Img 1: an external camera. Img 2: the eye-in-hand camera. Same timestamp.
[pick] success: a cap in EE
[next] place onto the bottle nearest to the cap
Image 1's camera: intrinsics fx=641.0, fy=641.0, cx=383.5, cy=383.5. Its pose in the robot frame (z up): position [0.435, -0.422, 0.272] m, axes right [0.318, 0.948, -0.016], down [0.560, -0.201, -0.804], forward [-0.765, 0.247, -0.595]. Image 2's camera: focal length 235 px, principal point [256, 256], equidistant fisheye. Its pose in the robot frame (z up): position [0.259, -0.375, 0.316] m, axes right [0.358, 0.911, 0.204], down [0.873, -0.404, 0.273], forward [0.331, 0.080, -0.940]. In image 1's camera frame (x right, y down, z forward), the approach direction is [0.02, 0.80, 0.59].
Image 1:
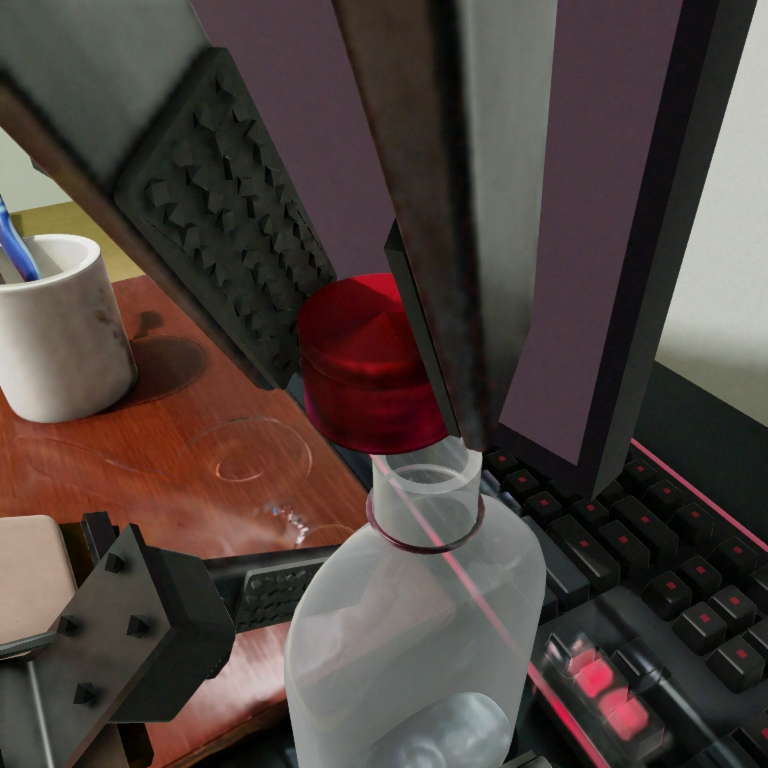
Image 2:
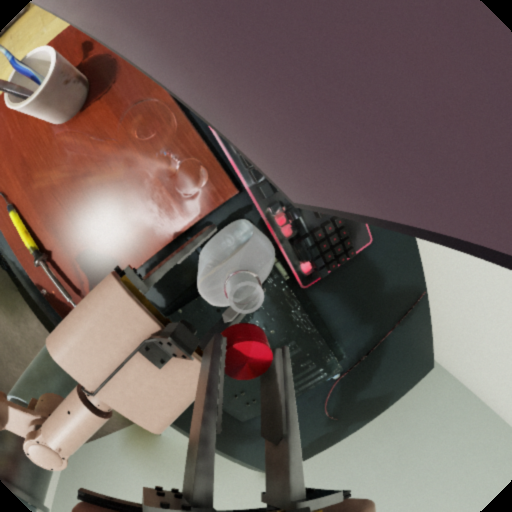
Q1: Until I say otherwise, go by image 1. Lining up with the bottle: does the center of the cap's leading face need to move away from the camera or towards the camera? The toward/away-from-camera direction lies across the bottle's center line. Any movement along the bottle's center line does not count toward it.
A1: Away
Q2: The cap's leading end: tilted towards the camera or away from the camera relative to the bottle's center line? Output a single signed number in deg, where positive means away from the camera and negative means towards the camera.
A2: 0
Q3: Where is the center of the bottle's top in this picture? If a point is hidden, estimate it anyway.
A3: [427, 454]
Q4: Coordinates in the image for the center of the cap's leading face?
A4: [387, 397]
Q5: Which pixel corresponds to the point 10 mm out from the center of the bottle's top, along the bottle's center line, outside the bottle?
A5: [428, 420]
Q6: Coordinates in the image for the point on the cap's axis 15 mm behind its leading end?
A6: [385, 326]
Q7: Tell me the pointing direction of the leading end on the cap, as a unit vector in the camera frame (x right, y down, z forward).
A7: [0.02, 0.80, 0.60]
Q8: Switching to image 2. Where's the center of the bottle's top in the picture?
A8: [246, 298]
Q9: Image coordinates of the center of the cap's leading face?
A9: [242, 343]
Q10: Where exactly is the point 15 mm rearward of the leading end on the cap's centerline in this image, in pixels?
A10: [246, 359]
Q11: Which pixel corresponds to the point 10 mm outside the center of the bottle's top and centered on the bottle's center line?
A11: [249, 304]
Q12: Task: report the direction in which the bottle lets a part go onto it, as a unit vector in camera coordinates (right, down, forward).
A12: [-0.20, -0.27, 0.94]
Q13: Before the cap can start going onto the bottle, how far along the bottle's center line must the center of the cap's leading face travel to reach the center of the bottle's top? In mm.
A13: 29 mm
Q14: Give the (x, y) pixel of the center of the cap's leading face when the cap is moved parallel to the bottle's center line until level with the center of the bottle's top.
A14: [236, 319]
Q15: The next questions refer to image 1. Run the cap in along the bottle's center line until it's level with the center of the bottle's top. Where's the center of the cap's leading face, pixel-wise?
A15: [389, 507]
